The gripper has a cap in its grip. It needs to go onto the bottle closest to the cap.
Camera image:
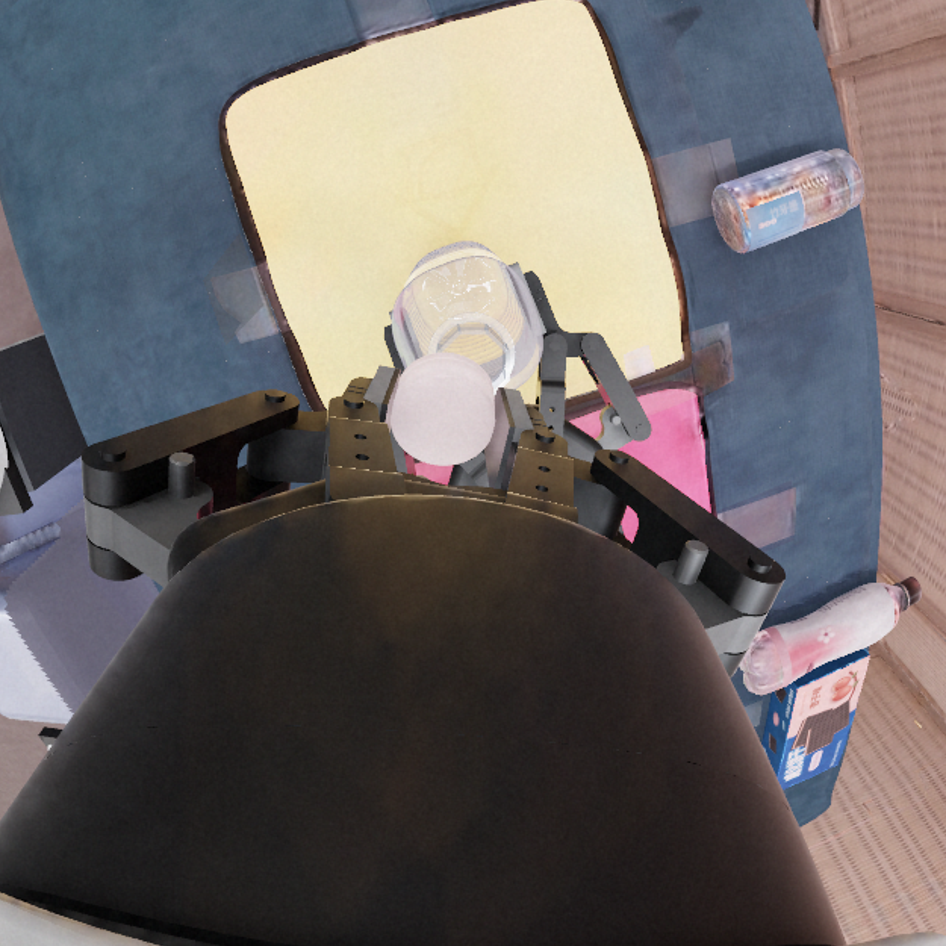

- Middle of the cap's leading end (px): (444, 397)
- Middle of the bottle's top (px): (473, 366)
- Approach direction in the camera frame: [0.08, -0.21, 0.97]
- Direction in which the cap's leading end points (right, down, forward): [0.12, -0.38, 0.92]
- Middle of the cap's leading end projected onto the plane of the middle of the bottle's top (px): (444, 387)
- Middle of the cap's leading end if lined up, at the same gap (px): (474, 375)
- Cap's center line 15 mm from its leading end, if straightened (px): (445, 412)
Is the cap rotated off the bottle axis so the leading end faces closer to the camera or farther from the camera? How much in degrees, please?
Closer, 10°
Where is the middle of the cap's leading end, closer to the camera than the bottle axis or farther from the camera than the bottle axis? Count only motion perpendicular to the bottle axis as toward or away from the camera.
Farther
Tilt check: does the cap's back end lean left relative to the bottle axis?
Yes
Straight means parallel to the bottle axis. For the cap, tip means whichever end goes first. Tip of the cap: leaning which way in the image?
Right
